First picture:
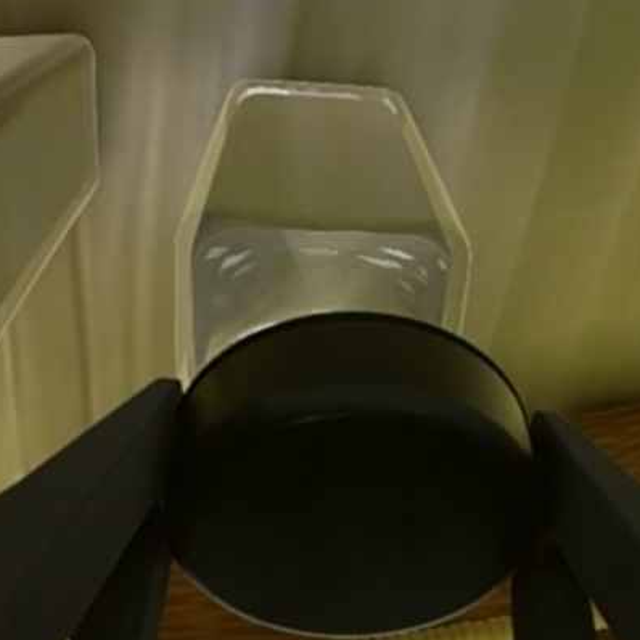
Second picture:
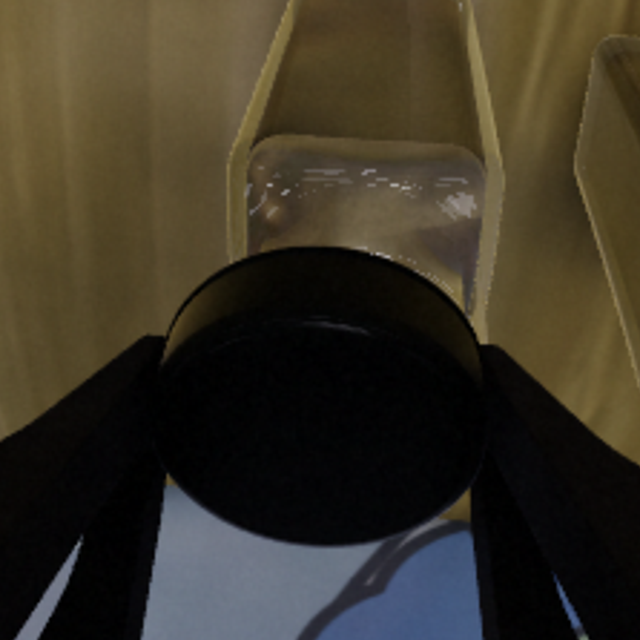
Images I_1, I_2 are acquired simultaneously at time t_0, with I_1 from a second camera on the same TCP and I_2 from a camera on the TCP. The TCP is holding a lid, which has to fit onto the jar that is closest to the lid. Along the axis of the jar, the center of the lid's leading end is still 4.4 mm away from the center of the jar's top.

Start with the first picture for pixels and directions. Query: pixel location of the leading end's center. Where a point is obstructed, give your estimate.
[350, 456]

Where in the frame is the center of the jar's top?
[318, 437]

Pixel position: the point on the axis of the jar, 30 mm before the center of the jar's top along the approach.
[321, 631]

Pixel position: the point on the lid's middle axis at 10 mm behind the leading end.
[352, 520]

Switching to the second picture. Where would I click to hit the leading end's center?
[322, 379]

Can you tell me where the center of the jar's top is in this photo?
[353, 355]

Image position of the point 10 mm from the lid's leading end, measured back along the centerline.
[317, 431]

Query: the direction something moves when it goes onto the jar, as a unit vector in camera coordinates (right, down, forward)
[0.07, -0.51, 0.86]

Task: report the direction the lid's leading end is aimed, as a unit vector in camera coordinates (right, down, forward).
[0.06, -0.44, 0.90]

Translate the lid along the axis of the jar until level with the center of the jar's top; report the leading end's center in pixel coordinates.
[325, 357]

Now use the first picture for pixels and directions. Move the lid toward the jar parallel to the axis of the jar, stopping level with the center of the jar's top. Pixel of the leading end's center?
[348, 433]

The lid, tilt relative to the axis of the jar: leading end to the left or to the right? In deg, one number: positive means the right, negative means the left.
+1.3

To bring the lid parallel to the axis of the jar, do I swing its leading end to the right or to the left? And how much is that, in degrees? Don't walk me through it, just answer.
1.3° left

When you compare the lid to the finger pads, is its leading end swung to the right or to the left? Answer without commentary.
Left

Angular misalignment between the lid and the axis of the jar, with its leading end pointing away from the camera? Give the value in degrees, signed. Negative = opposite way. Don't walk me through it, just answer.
-4.6

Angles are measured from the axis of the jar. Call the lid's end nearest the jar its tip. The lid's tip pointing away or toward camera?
toward

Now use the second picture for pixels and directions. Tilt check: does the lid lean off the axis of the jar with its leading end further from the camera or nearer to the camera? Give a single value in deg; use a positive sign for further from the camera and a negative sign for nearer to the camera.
+4.8
